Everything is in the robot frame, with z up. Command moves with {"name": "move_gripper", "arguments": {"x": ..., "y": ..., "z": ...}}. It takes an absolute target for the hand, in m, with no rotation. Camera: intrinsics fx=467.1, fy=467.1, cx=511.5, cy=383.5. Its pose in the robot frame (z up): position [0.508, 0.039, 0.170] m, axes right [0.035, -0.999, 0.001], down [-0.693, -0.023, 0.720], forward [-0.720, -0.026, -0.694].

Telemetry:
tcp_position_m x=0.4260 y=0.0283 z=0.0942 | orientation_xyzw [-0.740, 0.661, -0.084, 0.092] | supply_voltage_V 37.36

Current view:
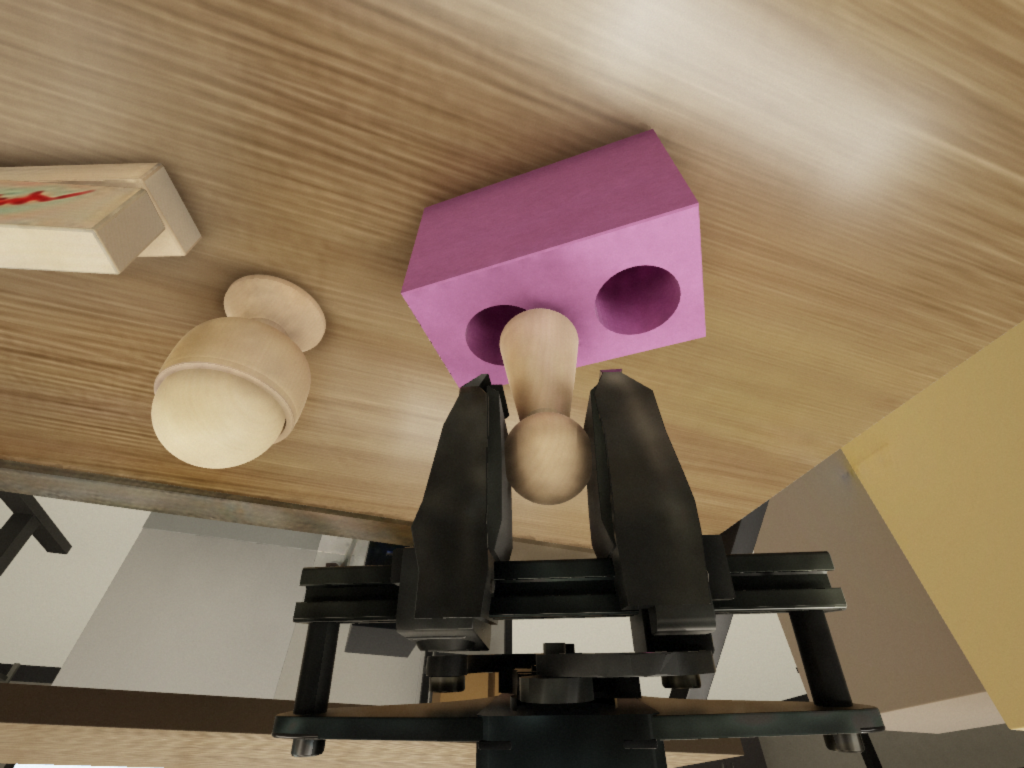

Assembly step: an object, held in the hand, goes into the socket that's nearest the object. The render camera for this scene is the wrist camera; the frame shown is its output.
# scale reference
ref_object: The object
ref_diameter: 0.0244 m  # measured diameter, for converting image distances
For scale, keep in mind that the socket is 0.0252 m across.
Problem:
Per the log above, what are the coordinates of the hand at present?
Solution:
x=0.4260 y=0.0283 z=0.0942

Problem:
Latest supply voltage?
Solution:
37.36 V
